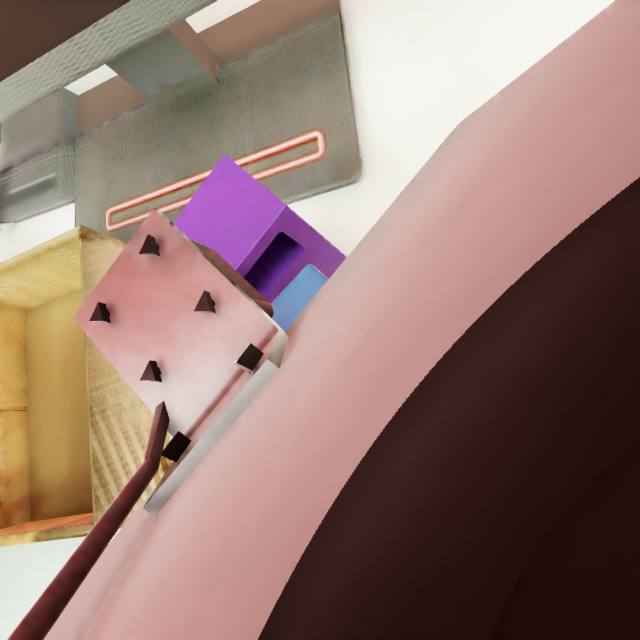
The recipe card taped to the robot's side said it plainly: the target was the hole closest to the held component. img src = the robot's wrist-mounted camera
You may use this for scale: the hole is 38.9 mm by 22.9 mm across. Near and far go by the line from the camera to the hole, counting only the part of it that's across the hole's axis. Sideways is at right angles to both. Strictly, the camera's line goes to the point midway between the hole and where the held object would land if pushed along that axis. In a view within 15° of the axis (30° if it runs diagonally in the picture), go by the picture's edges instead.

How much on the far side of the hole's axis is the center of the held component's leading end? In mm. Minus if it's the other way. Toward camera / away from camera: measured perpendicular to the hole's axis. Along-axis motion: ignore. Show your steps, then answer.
Leading end at (284, 302), hole at (265, 276)
Gap along the axis ≈ 16.6 mm
Pushed straight in, it lands at (259, 278)
Its miss has a component of 2.5 px towards the camera
Scale that way ≈ 1.31 px/mm
Offset = 2.5 / 1.31 = 1.9 mm
Answer: -1.9

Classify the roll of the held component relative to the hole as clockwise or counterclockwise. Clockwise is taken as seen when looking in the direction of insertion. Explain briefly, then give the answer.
Across its leading end, its midline runs from (254, 334) to (314, 270)
Matched to the hole, that would run from (257, 335) to (311, 268)
So it's rolled about 7° clockwise
Answer: Clockwise

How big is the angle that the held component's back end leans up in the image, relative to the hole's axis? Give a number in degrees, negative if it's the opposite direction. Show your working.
Leading end at (284, 302)
10 mm back along its center line: (300, 318)
If it were straight, that would be at (300, 318)
The difference has a component of 0.0 px down in the image
At about 2.53 px/mm, that's 0.0 / 2.53 = 0.0 mm
Its back end leans asin(0.0 / 10) = 0° that way
Answer: 0

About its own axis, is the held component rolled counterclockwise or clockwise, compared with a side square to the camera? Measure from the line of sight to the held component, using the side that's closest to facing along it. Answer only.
Counterclockwise

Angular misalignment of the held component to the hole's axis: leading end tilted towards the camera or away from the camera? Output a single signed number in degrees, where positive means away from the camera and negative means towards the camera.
0
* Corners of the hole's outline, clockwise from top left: (280, 230), (305, 248), (251, 315), (221, 306)
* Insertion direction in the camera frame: [-0.67, -0.63, 0.40]
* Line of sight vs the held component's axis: 62°
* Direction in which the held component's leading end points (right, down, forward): [-0.67, -0.63, 0.40]
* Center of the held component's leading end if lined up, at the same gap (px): (290, 299)
